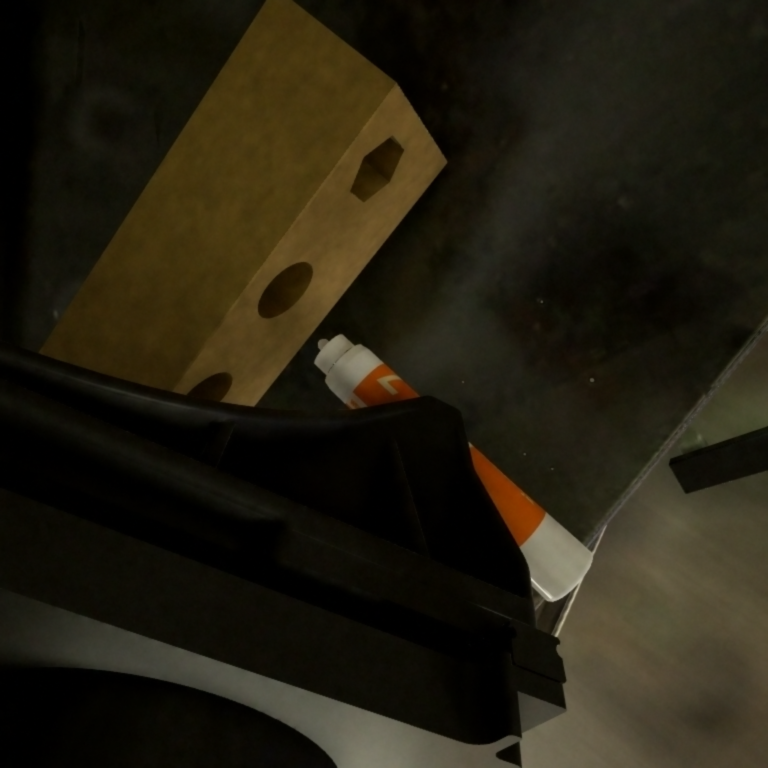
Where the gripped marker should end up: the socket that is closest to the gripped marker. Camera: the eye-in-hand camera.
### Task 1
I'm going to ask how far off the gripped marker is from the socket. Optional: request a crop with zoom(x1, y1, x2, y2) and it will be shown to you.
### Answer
zoom(200, 250, 410, 460)
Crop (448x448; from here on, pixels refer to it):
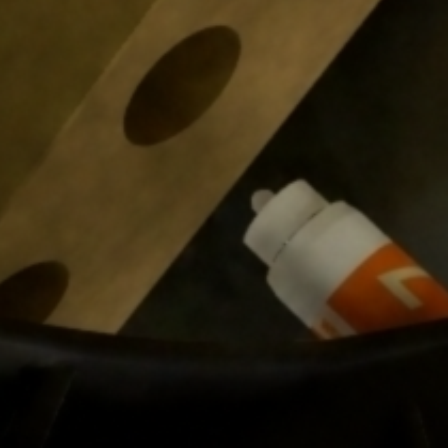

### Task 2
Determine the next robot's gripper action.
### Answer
Tilt the gripped marker's tail end 4.0° nearer to the camera, pivoting on its leading end. Shift the gripped marker 3.9 mm toward the top of the picture. Then guide it straight in.

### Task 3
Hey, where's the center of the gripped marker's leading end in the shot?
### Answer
[255, 193]

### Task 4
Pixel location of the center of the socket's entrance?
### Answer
[183, 87]

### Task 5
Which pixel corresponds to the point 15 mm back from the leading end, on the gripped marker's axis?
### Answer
[328, 263]

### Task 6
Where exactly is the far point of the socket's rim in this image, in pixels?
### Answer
[206, 110]

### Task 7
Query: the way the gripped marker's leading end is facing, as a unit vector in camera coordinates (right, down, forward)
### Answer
[-0.72, -0.68, 0.15]

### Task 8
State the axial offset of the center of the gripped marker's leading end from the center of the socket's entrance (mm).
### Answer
19.7

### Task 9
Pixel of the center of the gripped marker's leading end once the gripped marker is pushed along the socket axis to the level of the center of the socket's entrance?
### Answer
[165, 106]
